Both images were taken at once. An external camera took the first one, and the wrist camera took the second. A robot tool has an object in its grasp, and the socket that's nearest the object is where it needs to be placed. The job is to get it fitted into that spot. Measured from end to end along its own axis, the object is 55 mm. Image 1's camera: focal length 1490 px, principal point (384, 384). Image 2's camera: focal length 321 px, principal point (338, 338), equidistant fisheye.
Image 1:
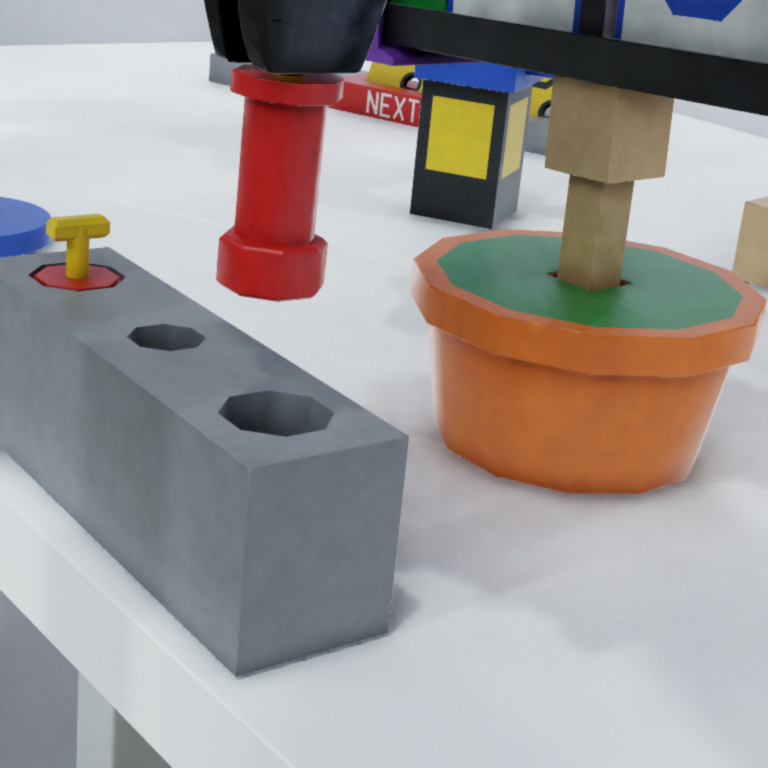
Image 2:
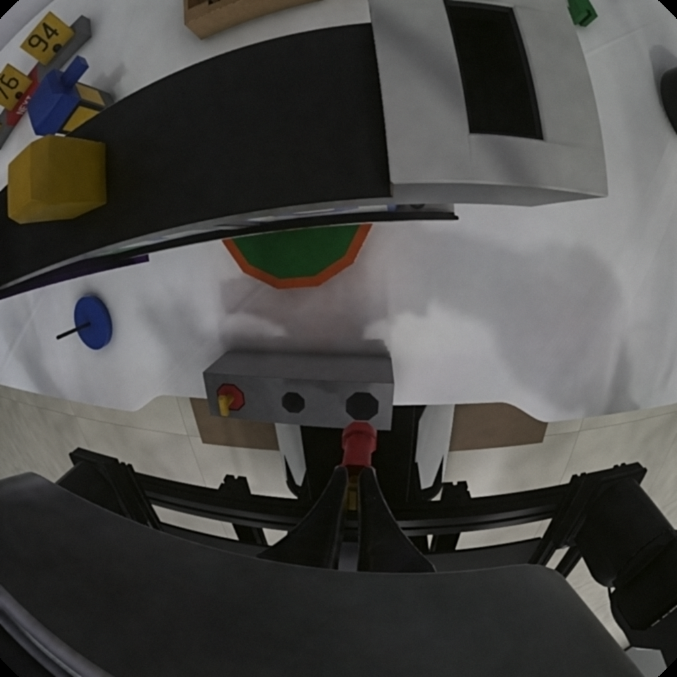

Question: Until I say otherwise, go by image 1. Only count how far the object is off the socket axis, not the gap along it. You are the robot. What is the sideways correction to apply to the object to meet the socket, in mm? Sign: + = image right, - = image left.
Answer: +3.0 mm
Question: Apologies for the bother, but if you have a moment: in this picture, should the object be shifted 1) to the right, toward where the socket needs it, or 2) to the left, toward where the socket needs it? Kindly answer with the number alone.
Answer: 1
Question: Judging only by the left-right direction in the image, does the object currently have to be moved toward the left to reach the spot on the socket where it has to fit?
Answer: No
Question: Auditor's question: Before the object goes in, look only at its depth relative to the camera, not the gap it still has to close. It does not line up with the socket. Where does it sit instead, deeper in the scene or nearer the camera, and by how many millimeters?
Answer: Nearer the camera, 2.0 mm
